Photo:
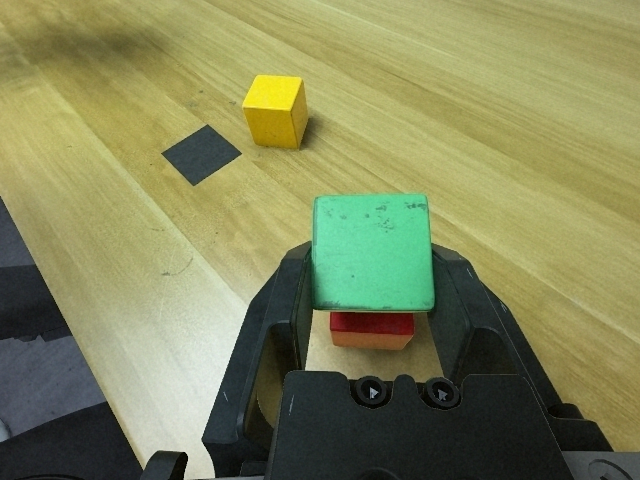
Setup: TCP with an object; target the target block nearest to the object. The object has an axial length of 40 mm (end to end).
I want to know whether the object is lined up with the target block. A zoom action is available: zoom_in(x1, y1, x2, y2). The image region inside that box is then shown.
zoom_in(260, 170, 470, 380)
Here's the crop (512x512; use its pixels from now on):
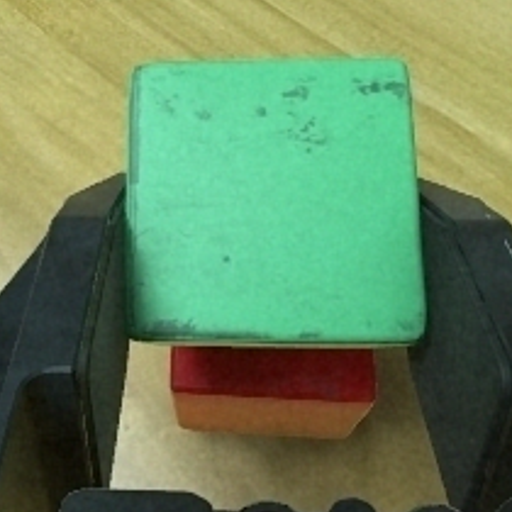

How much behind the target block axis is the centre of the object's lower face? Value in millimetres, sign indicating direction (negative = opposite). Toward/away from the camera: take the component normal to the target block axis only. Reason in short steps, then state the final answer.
Leading end at (256, 237), target block at (271, 296)
Gap along the axis ≈ 17.0 mm
Pushed straight on, it lands at (252, 271)
Its miss has a component of 21.6 px away from the viewer
Scale that way ≈ 4.55 px/mm
Offset = 21.6 / 4.55 = 4.7 mm
=> 4.7

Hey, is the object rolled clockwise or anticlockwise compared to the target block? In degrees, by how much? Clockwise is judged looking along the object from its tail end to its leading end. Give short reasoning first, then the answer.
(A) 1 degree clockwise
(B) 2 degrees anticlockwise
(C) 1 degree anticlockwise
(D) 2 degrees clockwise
Across its leading end, its midline runs from (150, 237) to (365, 237)
Matched to the target block, that would run from (150, 234) to (365, 241)
So it's rolled about 2° anticlockwise
=> B

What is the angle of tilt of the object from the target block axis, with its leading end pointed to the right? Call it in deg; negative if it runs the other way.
-2

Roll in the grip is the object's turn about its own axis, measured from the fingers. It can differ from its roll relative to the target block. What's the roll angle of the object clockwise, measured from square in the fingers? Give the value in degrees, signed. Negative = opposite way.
-1

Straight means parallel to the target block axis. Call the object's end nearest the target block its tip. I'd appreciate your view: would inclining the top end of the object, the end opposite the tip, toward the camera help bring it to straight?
No

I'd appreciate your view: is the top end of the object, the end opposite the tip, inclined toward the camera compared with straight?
Yes

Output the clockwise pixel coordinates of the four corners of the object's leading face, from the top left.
(151, 137), (359, 134), (371, 348), (148, 345)

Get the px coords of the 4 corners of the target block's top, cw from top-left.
(177, 206), (365, 211), (380, 401), (167, 390)

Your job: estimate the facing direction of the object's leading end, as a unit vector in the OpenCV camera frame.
[0.10, 0.24, 0.97]
